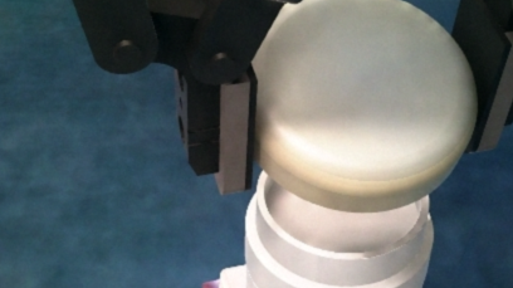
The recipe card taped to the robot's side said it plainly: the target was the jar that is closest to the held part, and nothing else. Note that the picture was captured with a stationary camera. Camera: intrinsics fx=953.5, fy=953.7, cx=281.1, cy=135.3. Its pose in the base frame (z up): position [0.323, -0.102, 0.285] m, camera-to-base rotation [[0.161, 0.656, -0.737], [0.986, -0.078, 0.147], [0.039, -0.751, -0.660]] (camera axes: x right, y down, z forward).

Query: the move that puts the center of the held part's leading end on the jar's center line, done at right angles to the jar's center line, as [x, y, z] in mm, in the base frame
[0.3, 0.3, 0.0]

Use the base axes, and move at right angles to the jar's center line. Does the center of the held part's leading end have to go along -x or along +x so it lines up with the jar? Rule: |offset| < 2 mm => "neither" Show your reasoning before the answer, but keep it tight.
Move right ≈ 0.3 mm, along [0.29, 0.96, 0.00]
Move to the far side ≈ -0.2 mm, along [-0.96, 0.29, 0.00]
x: 0.3 × 0.29 + -0.2 × -0.96 = 0.3 mm
=> neither

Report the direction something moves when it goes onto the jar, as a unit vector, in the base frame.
[0.00, 0.00, -1.00]

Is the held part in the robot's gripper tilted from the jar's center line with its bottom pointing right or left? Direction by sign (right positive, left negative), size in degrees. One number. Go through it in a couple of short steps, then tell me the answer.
Bottom at [351, 108]
10 mm back along its center line: [359, 85]
If it were straight, that would be at [355, 75]
The difference has a component of 5.1 px right
At about 4.41 px/mm, that's 5.1 / 4.41 = 1.2 mm
Its tail end leans asin(1.2 / 10) = 7° that way, so its bottom points left
=> -7

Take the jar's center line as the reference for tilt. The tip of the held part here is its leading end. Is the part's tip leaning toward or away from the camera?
It's leaning away from the camera.

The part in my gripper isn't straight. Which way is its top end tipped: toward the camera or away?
Toward the camera.
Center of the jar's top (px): [342, 193]
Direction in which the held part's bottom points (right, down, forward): [-0.12, 0.52, 0.85]
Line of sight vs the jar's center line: 46°

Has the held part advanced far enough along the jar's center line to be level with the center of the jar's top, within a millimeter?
No
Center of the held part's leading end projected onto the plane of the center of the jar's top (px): [341, 192]
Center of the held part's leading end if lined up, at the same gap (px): [352, 109]
